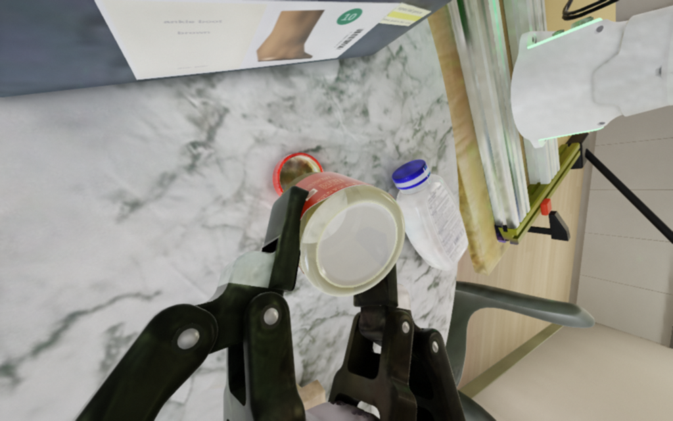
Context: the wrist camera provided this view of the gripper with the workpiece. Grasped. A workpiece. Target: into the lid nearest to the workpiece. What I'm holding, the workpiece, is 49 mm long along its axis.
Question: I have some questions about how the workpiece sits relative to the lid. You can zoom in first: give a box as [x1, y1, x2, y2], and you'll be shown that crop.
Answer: [200, 70, 460, 330]
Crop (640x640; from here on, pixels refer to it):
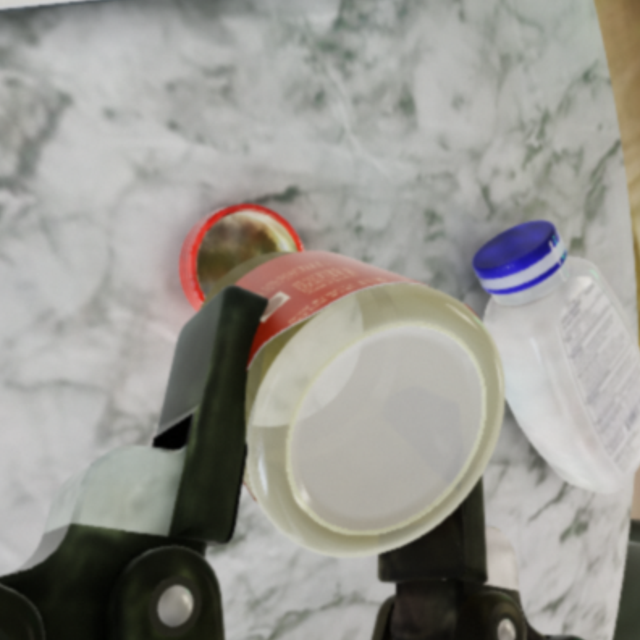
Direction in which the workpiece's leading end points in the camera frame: [-0.43, -0.29, 0.86]
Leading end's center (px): (282, 342)
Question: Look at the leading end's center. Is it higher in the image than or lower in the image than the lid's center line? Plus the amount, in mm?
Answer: 19.7 mm lower
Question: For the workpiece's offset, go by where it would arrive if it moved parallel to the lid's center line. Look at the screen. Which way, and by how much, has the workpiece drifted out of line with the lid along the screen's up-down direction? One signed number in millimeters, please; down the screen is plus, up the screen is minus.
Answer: +19.7 mm
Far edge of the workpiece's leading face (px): (361, 342)
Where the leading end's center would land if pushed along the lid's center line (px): (183, 326)
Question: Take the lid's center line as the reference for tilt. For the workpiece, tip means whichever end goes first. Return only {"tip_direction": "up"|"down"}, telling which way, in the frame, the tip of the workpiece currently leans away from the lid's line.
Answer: {"tip_direction": "up"}
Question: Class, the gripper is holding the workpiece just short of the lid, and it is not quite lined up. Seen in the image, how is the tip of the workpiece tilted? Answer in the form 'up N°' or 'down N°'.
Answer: up 12.3°
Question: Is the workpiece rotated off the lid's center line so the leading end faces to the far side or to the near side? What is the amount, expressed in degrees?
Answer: 6.3° to the far side
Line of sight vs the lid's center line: 24.3°
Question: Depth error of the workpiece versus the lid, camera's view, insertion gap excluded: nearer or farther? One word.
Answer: nearer
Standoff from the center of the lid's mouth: 70.5 mm
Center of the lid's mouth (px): (252, 268)
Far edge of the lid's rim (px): (304, 270)
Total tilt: 13.8°
